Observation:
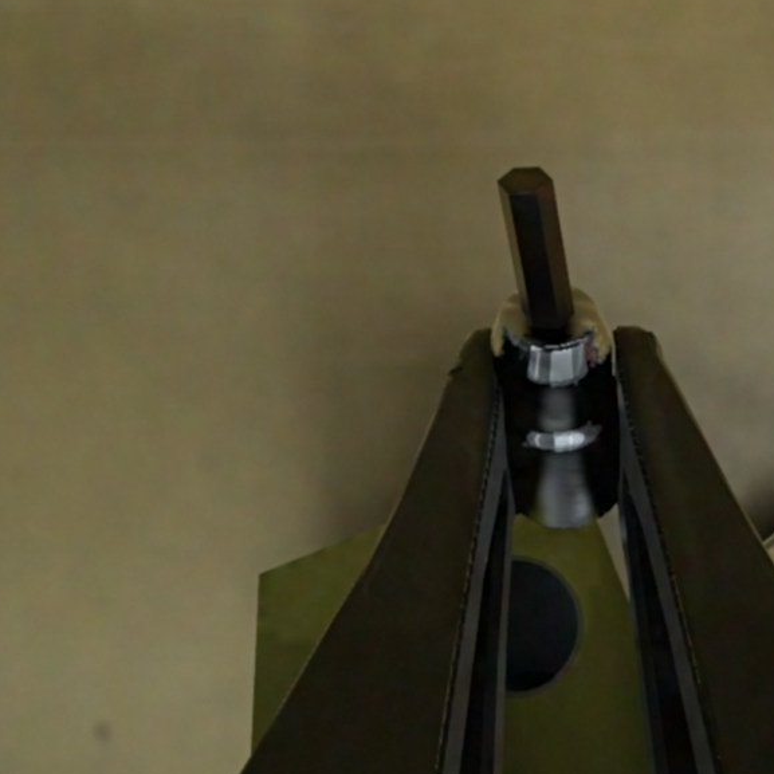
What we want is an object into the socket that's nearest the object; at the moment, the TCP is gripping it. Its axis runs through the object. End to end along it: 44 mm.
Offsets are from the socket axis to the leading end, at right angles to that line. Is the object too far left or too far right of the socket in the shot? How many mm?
Right, 9.0 mm
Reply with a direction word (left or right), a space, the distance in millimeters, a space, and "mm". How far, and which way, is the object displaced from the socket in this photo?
right 9.0 mm
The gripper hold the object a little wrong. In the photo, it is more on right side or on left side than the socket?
Right side
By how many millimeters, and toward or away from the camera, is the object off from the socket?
2.1 mm toward the camera.
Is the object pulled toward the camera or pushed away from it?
pulled
